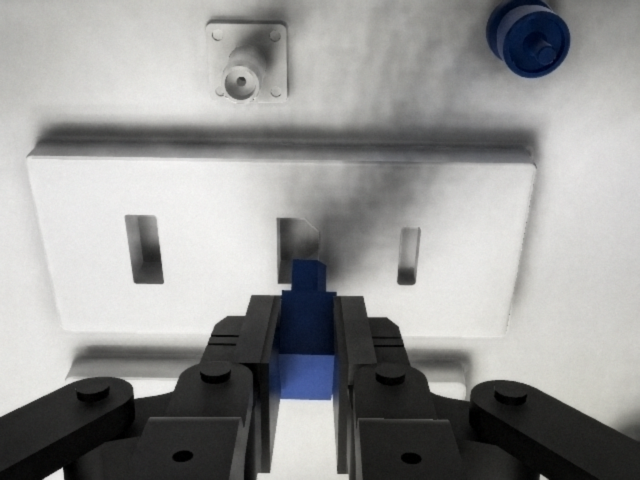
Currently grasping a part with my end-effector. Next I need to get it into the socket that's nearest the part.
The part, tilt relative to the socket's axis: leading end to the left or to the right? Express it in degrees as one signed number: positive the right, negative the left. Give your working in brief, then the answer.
Leading end at (308, 280)
20 mm back along its center line: (306, 353)
If it were straight, that would be at (306, 330)
The difference has a component of 1.8 px to the right
At about 4.54 px/mm, that's 1.8 / 4.54 = 0.4 mm
Its back end leans asin(0.4 / 20) = 1° that way, so its leading end points to the left
Answer: -1
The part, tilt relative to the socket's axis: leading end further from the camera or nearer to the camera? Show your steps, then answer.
If it were straight, the part would be seen about 33° from end-on
It's seen about 55° from end-on
Its back end leans 55 - 33 = 22° further from the camera, so its leading end points nearer to the camera
Answer: Nearer
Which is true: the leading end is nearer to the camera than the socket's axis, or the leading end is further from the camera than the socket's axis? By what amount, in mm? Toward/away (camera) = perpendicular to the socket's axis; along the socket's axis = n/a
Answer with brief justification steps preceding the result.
Leading end at (308, 280), socket at (298, 252)
Gap along the axis ≈ 4.4 mm
Pushed straight in, it lands at (308, 270)
Its miss has a component of 18.0 px further from the camera
Scale that way ≈ 3.47 px/mm
Offset = 18.0 / 3.47 = 5.2 mm
Answer: 5.2 mm further
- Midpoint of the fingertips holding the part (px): (306, 348)
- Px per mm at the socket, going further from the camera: 3.5
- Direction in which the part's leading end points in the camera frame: [0.01, -0.78, 0.63]
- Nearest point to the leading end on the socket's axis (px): (297, 261)
